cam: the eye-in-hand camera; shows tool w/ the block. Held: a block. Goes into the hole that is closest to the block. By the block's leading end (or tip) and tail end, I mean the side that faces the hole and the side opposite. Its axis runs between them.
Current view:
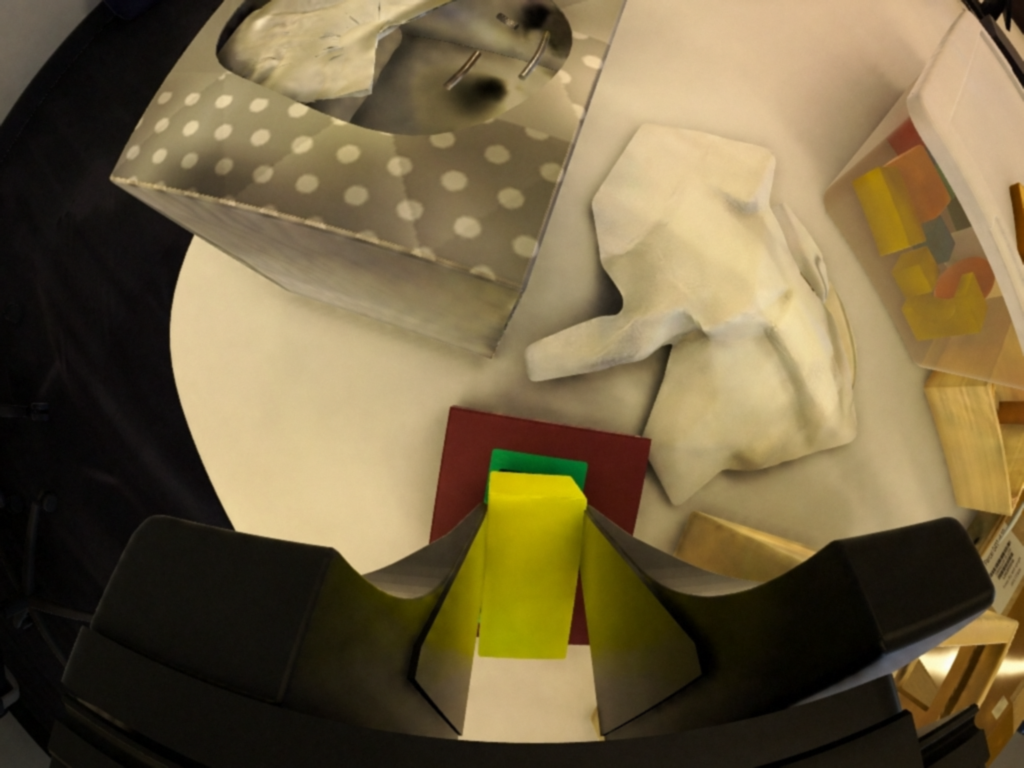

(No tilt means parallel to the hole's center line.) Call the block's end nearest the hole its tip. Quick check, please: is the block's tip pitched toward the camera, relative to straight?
Yes
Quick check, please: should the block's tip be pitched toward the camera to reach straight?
No
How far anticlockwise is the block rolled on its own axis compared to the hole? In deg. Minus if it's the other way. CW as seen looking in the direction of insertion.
5
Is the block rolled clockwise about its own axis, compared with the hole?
no
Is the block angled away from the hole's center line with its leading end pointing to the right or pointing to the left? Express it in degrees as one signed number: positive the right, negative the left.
4
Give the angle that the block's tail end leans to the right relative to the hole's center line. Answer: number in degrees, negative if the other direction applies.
-4
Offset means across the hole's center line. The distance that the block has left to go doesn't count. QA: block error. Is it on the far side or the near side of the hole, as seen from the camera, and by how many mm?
Near side, 3.6 mm
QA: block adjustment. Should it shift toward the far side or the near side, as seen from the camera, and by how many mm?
Far side, 3.6 mm
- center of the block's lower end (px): (524, 548)
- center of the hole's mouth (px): (525, 546)
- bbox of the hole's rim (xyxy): [475, 468, 575, 614]
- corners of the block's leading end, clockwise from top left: (490, 470), (571, 475), (555, 616), (480, 613)
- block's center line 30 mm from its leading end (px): (530, 584)
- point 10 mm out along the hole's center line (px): (528, 554)
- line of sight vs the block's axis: 23°
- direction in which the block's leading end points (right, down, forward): [-0.03, -0.02, 1.00]
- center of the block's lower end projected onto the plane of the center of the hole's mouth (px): (520, 538)
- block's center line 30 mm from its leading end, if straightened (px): (536, 579)
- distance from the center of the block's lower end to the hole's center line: 3.6 mm
